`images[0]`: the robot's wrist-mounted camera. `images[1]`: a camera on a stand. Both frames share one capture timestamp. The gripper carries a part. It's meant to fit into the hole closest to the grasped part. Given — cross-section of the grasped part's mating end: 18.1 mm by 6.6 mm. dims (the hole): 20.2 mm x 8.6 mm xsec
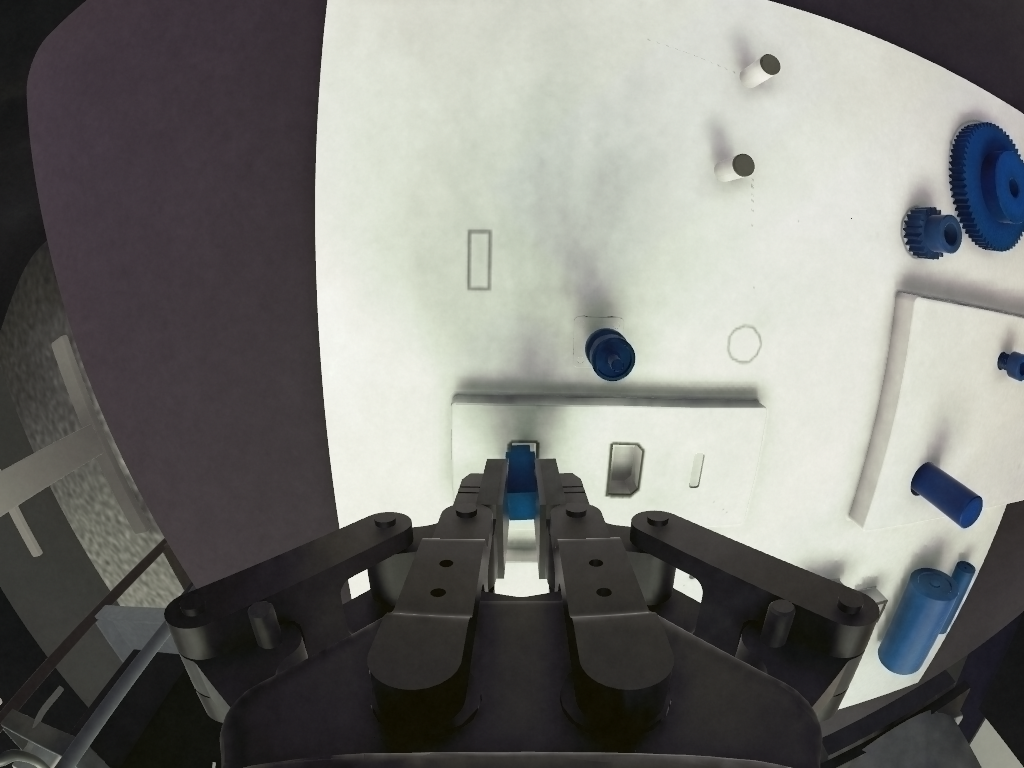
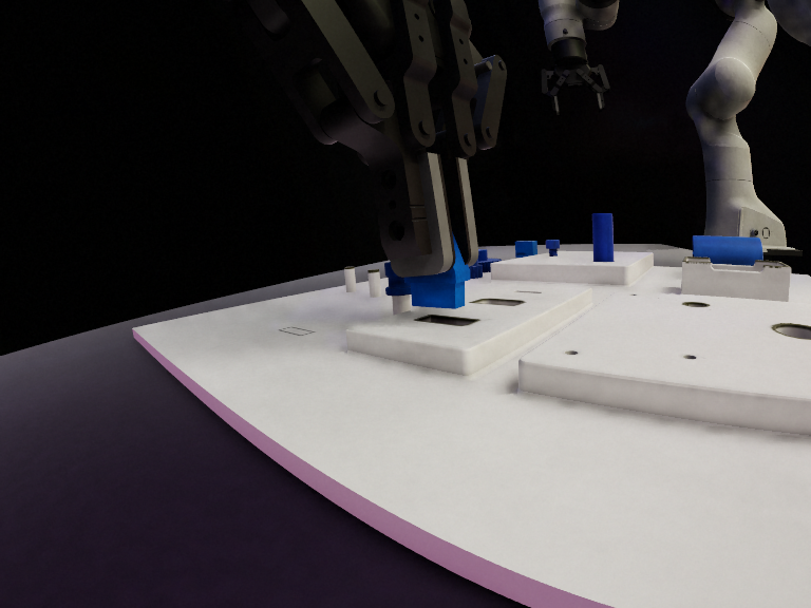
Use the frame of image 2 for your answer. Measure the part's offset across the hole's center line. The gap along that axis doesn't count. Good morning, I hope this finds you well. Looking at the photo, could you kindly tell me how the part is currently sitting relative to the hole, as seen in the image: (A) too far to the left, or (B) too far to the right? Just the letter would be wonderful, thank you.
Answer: A

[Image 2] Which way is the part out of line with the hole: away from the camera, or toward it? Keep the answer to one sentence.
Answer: It is out of line away from the camera.
